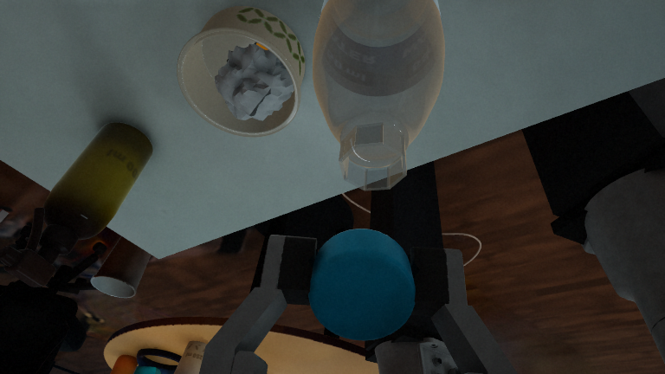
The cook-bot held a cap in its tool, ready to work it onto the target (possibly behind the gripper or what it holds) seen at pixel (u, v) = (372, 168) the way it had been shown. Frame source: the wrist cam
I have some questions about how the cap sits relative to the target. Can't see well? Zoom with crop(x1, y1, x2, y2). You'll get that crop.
crop(220, 60, 490, 330)
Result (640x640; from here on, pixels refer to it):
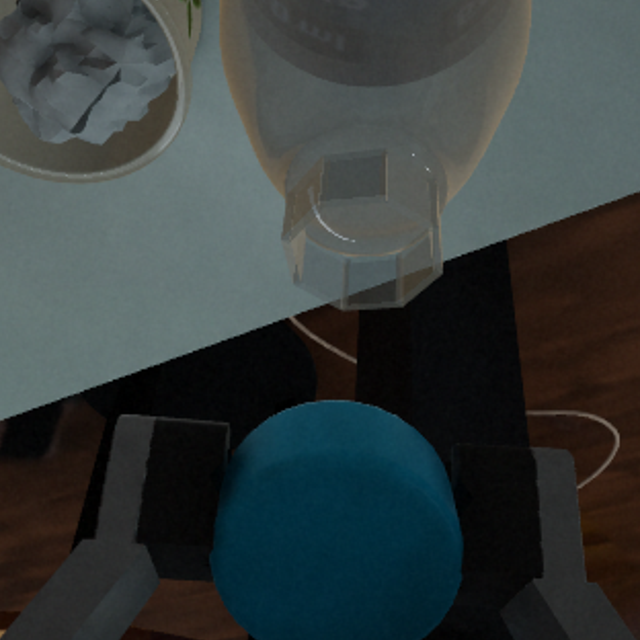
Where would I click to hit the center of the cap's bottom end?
(335, 498)
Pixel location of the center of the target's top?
(362, 256)
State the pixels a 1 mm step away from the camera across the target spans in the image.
4.7
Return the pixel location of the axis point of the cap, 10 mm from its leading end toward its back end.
(335, 542)
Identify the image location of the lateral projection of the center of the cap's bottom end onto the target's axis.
(353, 458)
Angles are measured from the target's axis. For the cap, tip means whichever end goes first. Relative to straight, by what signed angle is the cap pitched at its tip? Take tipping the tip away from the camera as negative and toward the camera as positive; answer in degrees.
-26°
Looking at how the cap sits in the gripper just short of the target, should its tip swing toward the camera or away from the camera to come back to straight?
Its tip should swing 26° toward the camera.
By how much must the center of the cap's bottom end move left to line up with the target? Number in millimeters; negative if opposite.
-2
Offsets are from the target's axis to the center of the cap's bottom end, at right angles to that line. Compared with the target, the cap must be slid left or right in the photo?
Right
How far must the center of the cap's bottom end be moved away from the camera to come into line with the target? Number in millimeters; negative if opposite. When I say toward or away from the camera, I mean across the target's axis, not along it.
-10
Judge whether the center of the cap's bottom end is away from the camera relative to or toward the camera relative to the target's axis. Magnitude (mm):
10 mm away
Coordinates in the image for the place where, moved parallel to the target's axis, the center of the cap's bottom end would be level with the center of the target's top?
(346, 300)
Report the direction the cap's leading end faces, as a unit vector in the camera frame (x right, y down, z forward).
[0.06, -0.35, 0.93]
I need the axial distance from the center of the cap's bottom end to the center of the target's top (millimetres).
37
